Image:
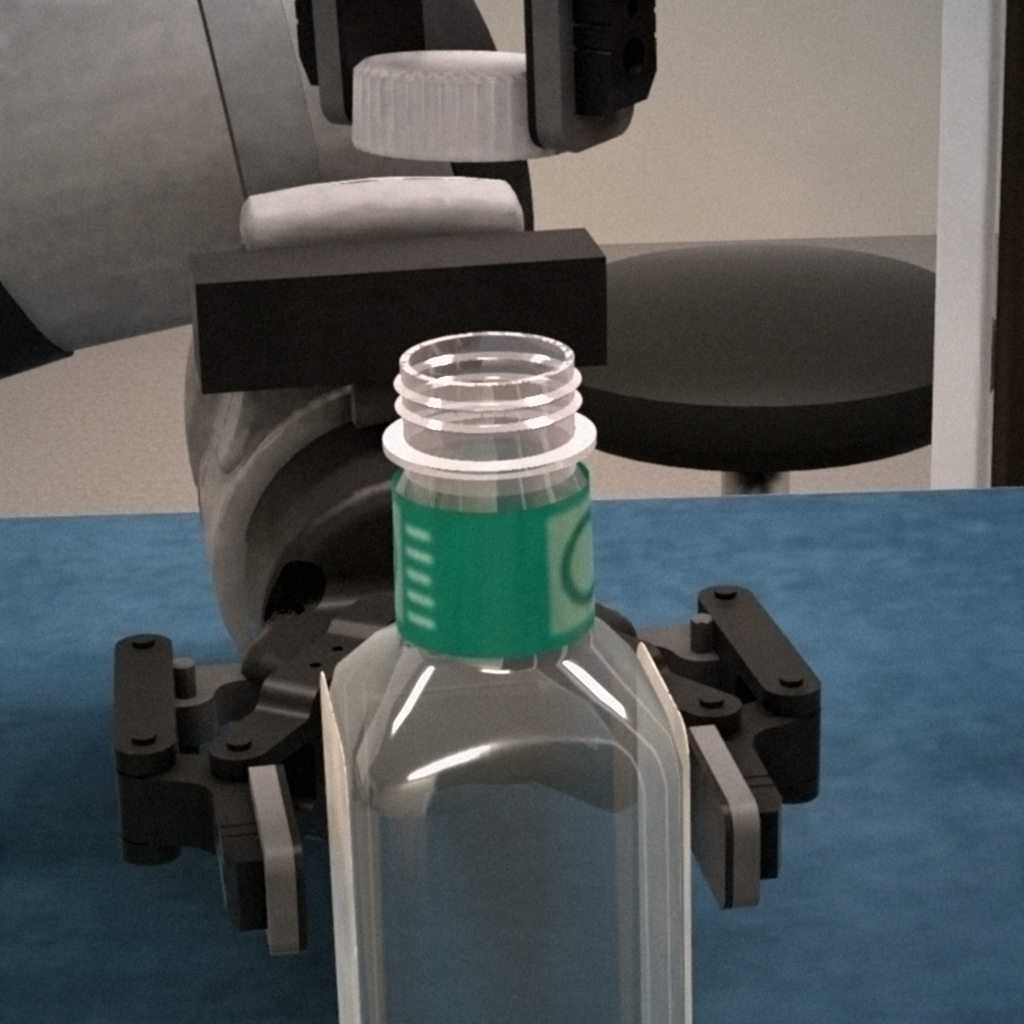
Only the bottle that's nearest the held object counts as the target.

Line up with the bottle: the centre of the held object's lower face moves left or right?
Right

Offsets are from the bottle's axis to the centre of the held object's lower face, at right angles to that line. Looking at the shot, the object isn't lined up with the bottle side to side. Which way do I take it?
Right

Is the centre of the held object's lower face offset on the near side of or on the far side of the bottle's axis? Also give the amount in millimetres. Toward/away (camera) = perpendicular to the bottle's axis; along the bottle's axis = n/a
Near side, 4.5 mm

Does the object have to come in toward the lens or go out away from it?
out

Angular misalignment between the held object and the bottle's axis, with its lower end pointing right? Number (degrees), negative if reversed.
-2.6

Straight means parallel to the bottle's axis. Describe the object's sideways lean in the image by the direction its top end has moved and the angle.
Right, 2.6°

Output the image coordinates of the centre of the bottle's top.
[486, 358]

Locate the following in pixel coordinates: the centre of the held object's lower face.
[462, 146]

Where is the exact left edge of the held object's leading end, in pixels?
[352, 144]

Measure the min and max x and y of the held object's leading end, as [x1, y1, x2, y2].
[352, 130, 572, 162]

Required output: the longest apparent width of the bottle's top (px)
175 px

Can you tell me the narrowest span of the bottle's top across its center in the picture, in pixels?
54 px

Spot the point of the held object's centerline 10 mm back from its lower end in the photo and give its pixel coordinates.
[463, 86]

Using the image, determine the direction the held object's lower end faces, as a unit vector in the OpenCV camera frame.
[-0.02, 0.96, 0.26]

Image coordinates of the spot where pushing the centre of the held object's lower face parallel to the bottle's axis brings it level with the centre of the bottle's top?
[470, 366]
